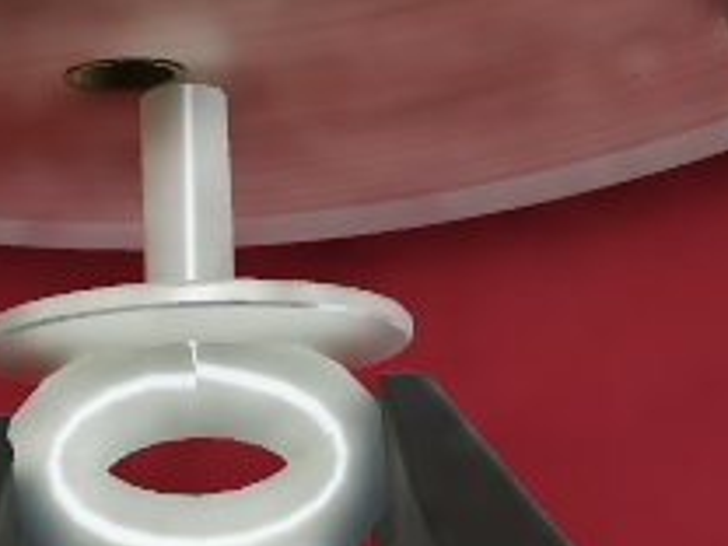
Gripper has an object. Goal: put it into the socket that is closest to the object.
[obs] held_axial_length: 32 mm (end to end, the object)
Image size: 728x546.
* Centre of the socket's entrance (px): (125, 78)
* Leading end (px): (183, 98)
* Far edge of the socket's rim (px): (126, 90)
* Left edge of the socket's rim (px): (76, 81)
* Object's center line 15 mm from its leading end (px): (192, 326)
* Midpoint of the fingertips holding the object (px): (202, 468)
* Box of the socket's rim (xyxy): [76, 66, 174, 90]
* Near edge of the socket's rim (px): (123, 66)
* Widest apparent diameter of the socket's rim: 98 px
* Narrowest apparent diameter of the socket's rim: 24 px
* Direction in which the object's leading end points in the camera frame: [-0.05, -0.92, 0.40]
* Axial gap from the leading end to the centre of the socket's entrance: 1.0 mm
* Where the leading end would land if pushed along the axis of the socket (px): (182, 83)
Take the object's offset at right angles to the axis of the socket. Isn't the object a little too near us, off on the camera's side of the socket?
No
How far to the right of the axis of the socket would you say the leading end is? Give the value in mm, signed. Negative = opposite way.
3.7
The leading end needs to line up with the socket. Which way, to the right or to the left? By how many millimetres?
3.7 mm left
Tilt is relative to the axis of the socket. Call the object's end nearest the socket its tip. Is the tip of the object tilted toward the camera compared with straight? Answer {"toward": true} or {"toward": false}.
{"toward": false}
